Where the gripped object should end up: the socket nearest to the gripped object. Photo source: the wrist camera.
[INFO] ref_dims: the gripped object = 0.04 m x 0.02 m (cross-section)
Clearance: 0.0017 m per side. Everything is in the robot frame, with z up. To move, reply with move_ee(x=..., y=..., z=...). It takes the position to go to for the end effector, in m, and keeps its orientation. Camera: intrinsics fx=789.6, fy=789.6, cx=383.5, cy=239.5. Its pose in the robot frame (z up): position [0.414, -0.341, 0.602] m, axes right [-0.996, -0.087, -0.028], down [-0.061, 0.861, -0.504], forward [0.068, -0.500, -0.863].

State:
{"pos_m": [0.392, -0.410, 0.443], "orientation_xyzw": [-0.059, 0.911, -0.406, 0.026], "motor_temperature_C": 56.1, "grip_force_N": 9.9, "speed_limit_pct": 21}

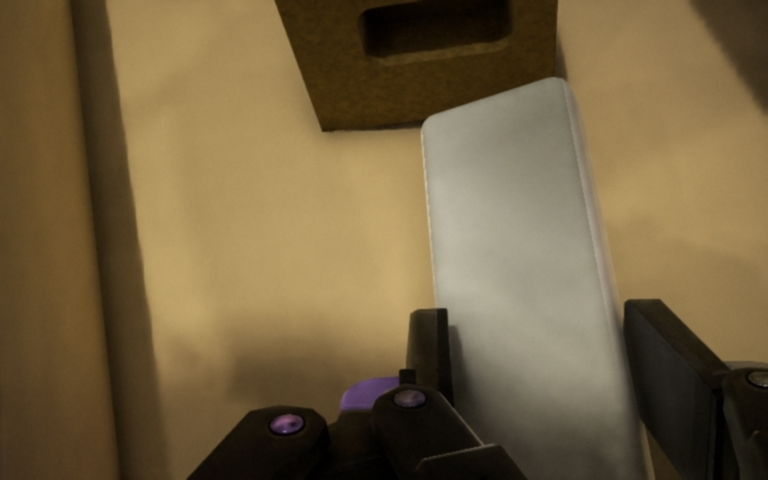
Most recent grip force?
9.9 N
